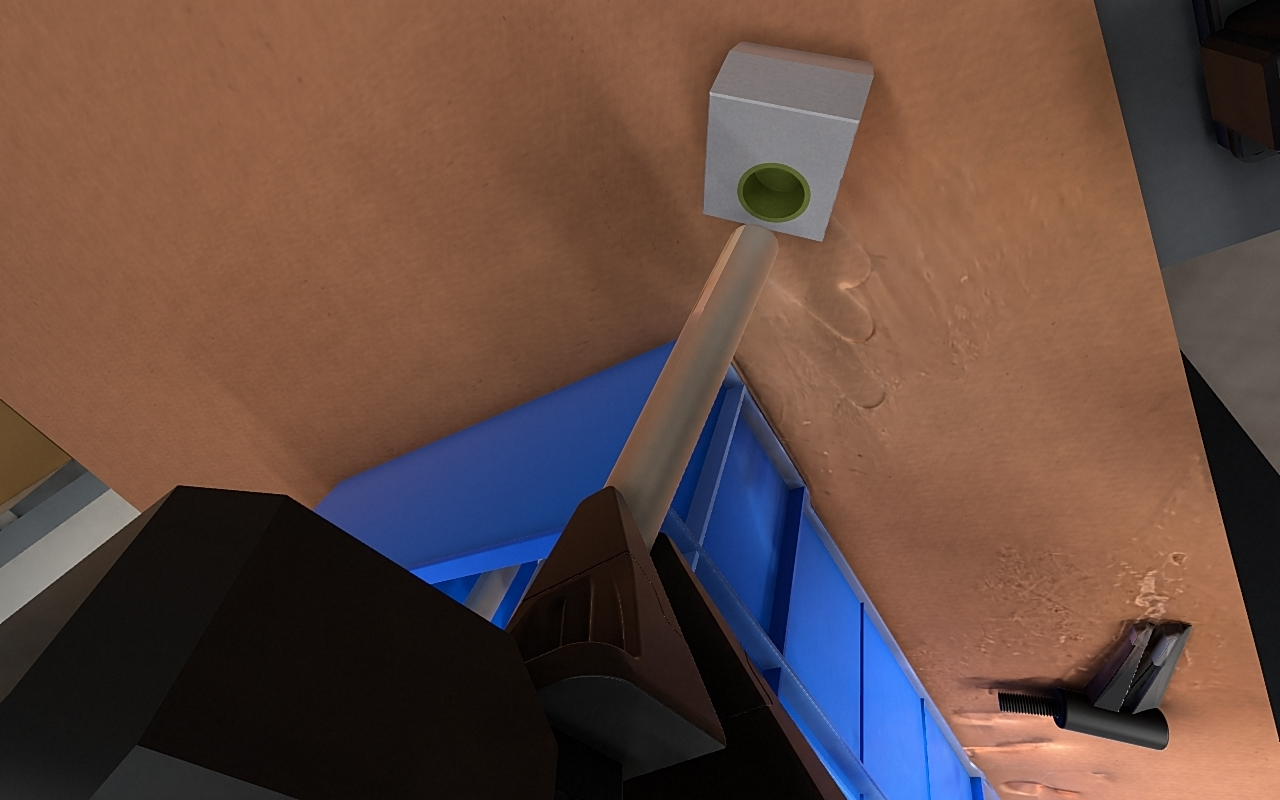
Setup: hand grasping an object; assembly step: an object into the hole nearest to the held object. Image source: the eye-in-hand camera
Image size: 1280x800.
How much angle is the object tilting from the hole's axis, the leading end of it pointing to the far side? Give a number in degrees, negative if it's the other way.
+5.4
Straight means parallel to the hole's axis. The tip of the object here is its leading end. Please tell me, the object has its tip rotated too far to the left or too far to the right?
Too far to the right.
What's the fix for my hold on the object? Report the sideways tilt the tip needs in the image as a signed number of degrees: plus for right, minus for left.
-3.1°
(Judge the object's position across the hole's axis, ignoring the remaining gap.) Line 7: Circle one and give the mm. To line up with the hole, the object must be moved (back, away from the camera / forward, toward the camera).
Forward, toward the camera, 2 mm
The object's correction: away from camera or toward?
Toward the camera.
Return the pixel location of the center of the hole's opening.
(773, 194)
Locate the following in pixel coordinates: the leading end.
(754, 242)
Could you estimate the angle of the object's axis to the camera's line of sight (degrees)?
42.0°
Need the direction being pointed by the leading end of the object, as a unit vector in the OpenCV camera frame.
[0.39, -0.77, 0.50]
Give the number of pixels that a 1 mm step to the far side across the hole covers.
2.1
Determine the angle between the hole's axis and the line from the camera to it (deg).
43.0°
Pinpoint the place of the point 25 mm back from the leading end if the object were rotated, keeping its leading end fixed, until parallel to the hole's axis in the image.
(735, 294)
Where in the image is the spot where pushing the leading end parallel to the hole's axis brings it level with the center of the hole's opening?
(771, 197)
